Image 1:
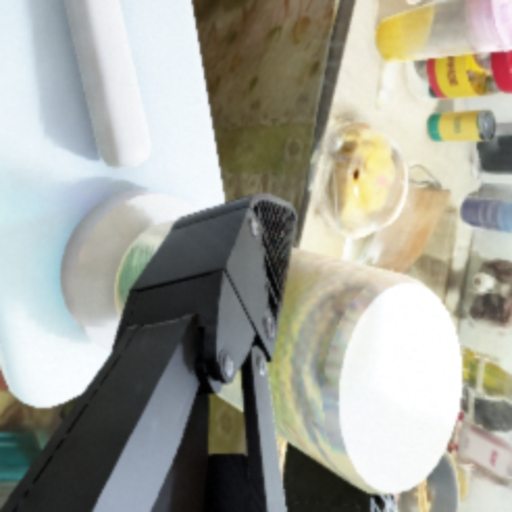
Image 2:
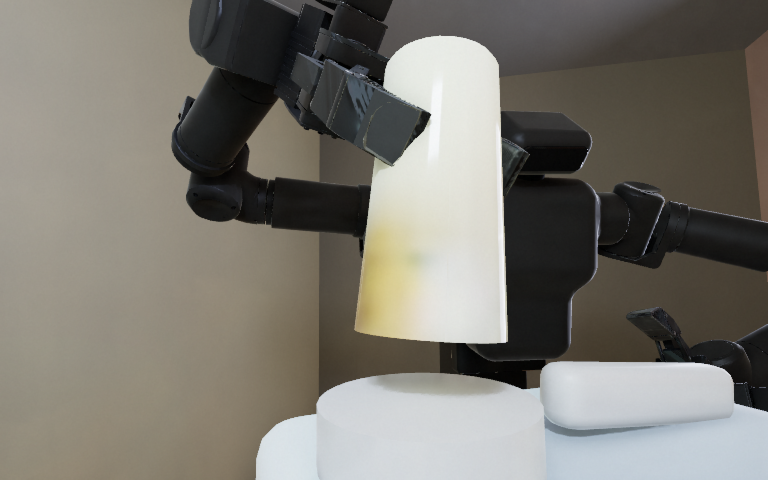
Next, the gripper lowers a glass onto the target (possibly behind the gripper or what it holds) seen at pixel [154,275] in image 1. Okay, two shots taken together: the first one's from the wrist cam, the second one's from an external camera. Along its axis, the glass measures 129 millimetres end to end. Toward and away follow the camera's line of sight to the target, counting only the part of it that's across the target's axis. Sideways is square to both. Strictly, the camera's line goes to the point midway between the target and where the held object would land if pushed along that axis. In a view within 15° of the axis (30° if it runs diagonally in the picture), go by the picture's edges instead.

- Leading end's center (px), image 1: (174, 284)
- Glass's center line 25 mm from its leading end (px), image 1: (199, 295)
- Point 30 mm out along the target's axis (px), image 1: (181, 290)
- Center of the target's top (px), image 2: (427, 394)
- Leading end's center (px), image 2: (429, 334)
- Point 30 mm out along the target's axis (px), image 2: (425, 324)
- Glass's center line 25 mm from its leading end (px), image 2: (432, 278)
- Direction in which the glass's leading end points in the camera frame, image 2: [-0.06, 0.99, -0.15]
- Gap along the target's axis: 0.0257 m
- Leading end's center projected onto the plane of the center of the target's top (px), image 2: (430, 393)
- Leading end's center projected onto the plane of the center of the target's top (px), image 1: (151, 272)
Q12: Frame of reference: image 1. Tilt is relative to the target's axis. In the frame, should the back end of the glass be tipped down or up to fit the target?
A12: down
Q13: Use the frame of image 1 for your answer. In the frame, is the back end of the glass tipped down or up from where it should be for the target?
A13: up
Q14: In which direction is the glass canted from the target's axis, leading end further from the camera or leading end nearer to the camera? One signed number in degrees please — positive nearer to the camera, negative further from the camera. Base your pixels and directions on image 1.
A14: -5
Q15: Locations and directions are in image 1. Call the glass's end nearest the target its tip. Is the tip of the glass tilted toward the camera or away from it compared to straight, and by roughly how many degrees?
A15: Away from the camera, 5°
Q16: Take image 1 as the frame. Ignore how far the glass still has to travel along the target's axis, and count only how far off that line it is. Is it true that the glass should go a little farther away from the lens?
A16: Yes
